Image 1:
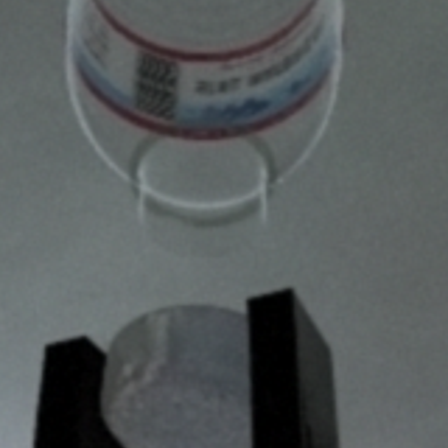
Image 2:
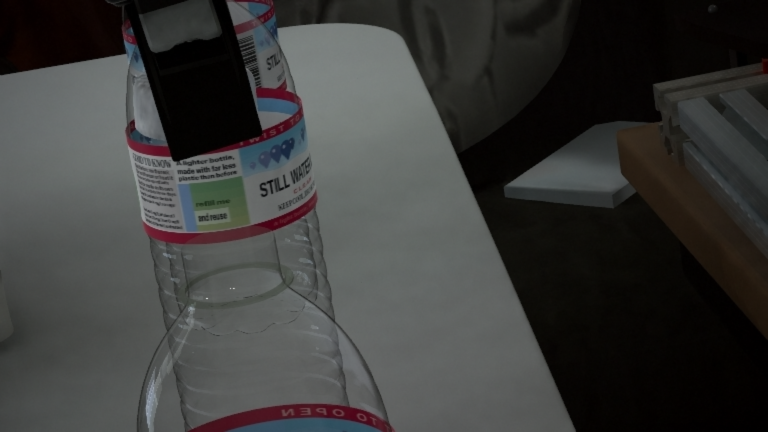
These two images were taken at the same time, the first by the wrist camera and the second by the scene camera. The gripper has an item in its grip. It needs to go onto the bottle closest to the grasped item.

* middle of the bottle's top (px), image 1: [202, 217]
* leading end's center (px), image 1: [198, 364]
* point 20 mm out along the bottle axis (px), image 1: [200, 307]
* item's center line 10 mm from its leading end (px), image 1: [194, 415]
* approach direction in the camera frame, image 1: [0.05, -0.62, 0.78]
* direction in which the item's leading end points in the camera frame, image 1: [0.09, -0.54, 0.84]
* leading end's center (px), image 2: [196, 124]
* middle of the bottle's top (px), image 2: [227, 242]
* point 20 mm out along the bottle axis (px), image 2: [213, 162]
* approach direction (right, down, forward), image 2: [0.15, 0.93, 0.33]
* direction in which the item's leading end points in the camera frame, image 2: [0.04, 0.95, 0.32]
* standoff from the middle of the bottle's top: 30 mm
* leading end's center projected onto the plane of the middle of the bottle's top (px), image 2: [218, 243]
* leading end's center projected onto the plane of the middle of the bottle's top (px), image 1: [201, 226]
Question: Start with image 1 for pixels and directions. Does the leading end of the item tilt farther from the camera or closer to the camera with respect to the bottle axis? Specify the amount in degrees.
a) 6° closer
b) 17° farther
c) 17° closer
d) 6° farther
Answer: d
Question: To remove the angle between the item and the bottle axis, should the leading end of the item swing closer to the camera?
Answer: yes
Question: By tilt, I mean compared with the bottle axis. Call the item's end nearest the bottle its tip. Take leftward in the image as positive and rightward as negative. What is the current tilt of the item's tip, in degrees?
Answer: -2°
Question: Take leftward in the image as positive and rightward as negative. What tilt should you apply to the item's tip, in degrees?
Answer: 2°
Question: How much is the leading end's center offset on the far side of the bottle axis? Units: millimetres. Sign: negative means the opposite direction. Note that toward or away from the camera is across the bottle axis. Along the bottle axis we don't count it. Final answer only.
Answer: 2
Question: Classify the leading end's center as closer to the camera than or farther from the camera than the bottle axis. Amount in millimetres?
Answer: farther, 2 mm
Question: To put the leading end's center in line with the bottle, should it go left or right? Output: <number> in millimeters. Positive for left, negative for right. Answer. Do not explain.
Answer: 0
